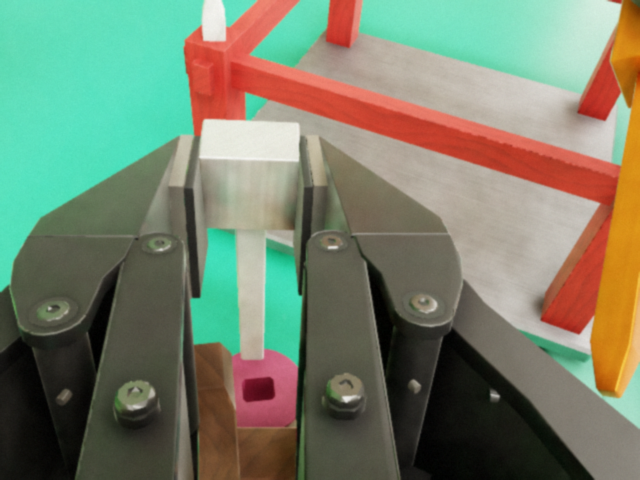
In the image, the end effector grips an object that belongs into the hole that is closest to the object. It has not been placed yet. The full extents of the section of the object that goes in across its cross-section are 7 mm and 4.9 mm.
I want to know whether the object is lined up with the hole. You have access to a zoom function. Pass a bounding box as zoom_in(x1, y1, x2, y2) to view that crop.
zoom_in(160, 290, 300, 430)
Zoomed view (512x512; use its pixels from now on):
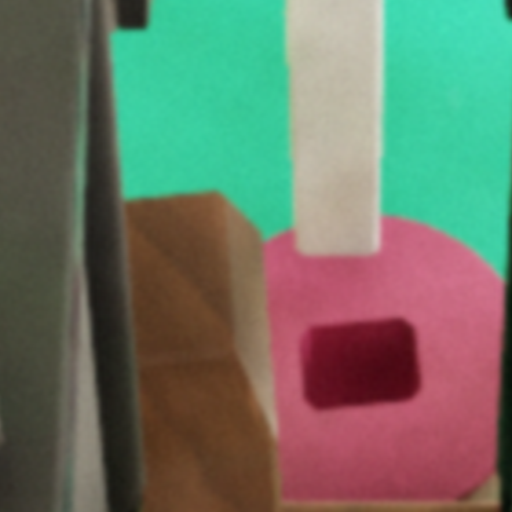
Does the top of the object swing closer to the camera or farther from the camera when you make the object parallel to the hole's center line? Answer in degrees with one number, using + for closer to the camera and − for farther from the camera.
-0.1
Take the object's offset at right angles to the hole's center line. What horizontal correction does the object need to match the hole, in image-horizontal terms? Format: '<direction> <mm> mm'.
right 1.9 mm
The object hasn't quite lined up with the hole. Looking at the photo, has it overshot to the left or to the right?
It has overshot to the left.
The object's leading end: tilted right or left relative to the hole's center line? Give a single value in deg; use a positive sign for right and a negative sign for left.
-0.1
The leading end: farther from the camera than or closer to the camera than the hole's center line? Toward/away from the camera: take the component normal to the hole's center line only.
farther
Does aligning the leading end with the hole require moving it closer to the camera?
yes
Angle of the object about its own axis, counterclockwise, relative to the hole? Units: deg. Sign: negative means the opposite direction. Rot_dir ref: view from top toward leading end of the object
-6.4
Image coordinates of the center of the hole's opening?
(360, 363)
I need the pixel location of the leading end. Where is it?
(337, 243)
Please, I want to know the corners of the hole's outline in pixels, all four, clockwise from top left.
(298, 327), (413, 316), (422, 399), (304, 411)
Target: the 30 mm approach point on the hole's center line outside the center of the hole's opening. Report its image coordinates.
(360, 172)
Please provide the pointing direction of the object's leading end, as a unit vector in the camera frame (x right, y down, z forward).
[-0.08, 0.66, 0.75]
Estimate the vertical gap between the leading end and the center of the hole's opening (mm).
5.7 mm
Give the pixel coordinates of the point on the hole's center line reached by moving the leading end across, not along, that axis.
(360, 330)
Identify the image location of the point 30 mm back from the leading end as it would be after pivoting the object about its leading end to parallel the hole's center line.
(335, 36)
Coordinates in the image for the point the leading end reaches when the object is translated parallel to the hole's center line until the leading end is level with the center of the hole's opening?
(337, 276)
